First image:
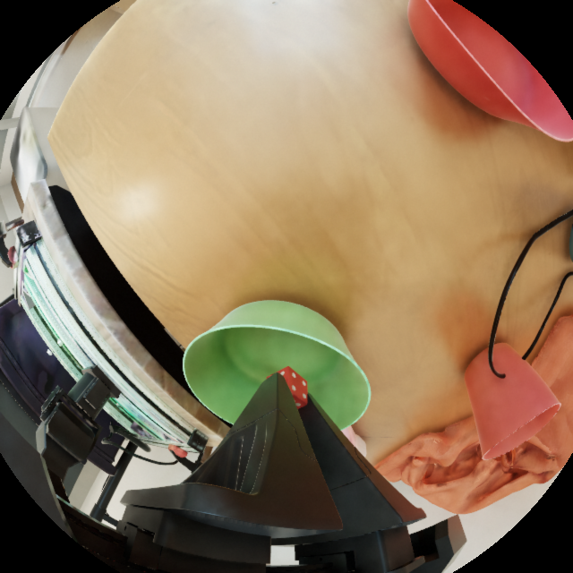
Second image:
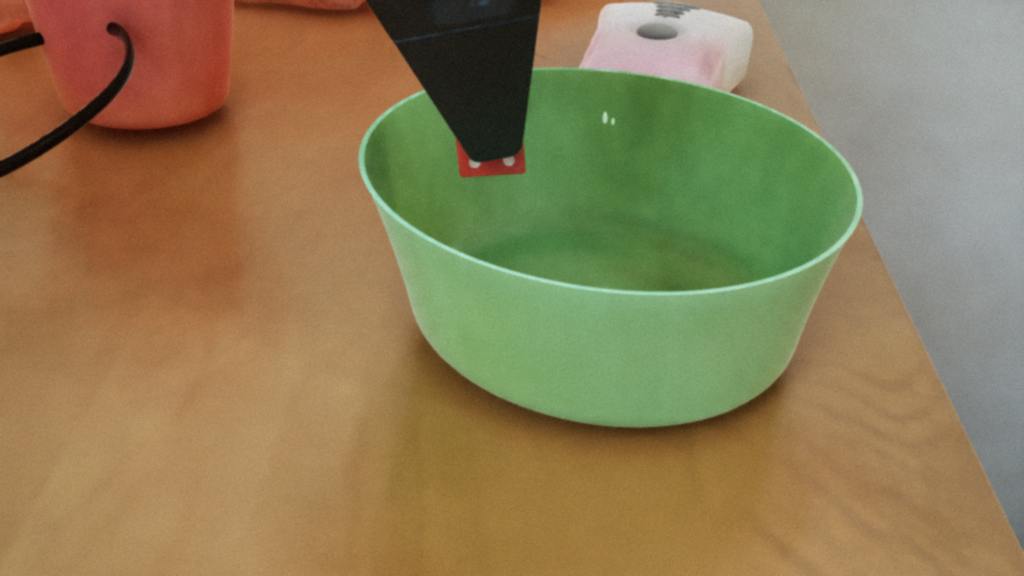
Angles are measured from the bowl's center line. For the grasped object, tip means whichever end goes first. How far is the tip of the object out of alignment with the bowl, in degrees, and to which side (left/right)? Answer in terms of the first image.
5 degrees, left

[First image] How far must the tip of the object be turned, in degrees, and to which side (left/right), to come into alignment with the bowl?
5 degrees, right

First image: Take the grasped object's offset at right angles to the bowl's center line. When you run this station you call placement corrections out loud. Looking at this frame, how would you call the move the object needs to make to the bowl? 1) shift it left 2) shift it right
1

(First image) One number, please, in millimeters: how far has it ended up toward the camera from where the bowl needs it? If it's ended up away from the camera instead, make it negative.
+35 mm

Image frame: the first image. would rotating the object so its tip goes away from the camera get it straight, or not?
no

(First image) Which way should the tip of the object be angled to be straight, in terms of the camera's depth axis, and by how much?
Toward the camera, 3°
